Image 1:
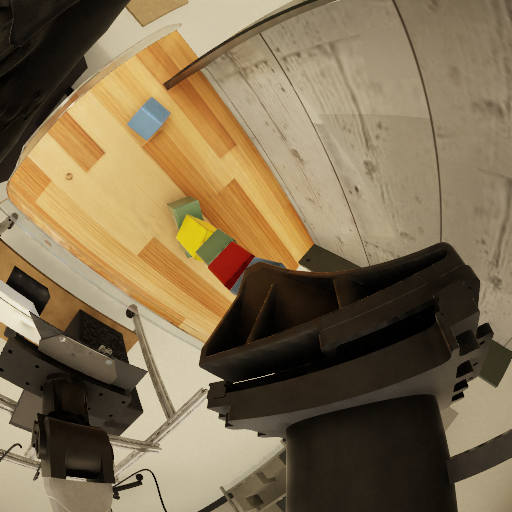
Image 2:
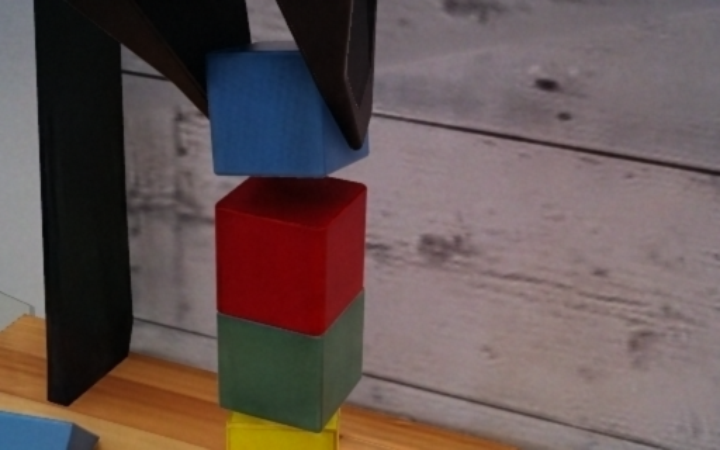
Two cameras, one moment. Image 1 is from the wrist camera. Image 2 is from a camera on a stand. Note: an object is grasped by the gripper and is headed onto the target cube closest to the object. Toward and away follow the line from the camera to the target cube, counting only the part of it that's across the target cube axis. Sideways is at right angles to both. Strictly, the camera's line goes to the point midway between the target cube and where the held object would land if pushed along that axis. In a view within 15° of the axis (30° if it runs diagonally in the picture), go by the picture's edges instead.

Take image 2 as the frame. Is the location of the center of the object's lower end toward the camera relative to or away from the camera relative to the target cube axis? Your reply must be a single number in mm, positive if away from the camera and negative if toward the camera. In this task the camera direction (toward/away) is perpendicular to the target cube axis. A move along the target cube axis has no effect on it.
0
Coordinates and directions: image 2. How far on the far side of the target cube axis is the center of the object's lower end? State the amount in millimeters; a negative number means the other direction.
0
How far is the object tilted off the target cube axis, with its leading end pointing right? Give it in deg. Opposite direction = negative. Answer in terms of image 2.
4.2
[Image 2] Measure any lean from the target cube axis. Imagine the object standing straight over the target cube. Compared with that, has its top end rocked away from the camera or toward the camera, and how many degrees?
Away from the camera, 13.6 degrees.
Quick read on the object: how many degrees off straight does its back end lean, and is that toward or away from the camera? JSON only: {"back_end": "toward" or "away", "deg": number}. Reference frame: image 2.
{"back_end": "away", "deg": 13.6}
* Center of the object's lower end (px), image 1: (254, 285)
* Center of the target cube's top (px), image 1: (249, 280)
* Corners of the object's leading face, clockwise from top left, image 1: (254, 255), (278, 280), (255, 313), (228, 290)
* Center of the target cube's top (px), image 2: (292, 194)
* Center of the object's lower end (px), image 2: (293, 166)
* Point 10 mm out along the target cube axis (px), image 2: (292, 156)
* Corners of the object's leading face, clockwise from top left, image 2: (212, 176), (265, 155), (371, 156), (324, 178)
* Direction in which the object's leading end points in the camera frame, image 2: [0.05, 0.98, 0.21]
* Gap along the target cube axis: 7 mm
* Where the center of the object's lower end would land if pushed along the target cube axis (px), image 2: (293, 194)
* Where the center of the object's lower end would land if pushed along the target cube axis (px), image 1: (249, 280)
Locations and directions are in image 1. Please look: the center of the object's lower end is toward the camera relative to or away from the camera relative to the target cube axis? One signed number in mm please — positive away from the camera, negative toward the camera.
0
